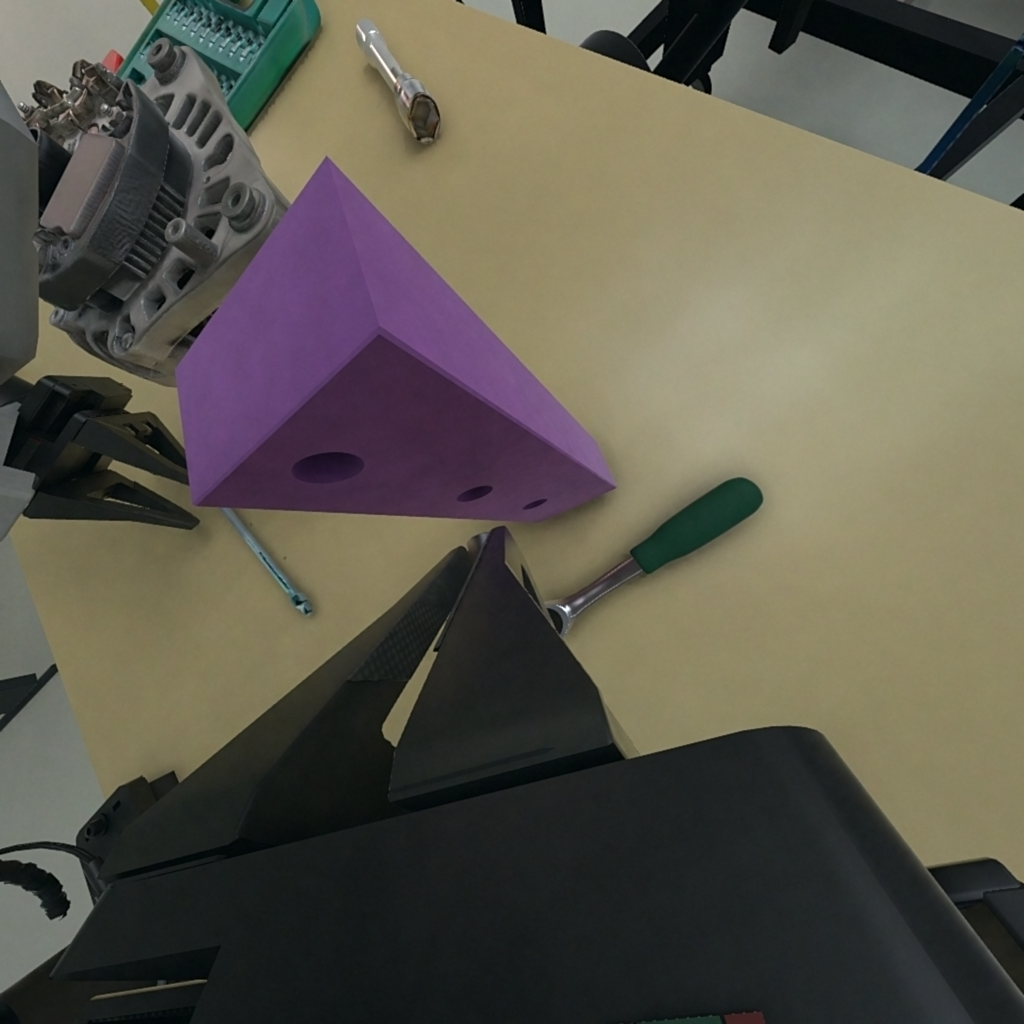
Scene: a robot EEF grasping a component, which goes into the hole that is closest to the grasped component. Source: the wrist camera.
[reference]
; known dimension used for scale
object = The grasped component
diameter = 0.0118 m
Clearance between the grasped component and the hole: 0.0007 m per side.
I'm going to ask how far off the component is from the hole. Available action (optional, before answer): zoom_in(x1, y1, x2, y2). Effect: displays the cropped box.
zoom_in(410, 460, 520, 570)
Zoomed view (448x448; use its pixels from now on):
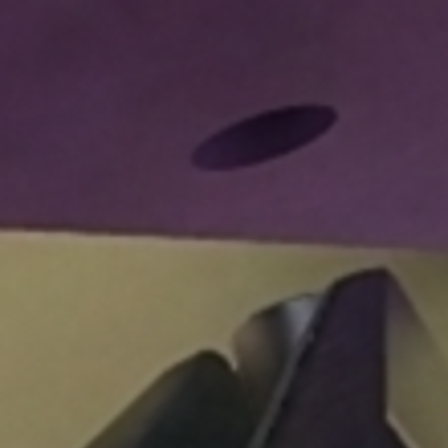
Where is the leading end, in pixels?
(297, 319)
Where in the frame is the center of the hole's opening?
(264, 138)
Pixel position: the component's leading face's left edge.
(228, 340)
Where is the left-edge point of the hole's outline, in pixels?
(190, 163)
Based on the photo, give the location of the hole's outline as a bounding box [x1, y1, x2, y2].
[189, 104, 337, 170]
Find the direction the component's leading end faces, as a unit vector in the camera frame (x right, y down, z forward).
[-0.29, -0.87, 0.38]
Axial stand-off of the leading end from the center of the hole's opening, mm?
15.9 mm
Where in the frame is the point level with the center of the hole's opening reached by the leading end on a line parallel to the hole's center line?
(239, 145)
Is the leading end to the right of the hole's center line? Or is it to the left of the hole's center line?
Left
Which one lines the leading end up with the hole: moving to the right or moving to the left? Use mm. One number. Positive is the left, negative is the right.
-2.3
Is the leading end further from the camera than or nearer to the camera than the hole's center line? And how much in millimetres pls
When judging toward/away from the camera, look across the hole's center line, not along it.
Nearer, 0.3 mm
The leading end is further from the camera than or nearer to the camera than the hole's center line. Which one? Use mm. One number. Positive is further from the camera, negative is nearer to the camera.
-0.3
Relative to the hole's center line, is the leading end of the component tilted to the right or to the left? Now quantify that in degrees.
Right, 2 degrees
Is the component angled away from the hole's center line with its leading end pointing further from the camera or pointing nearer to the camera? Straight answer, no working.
Further
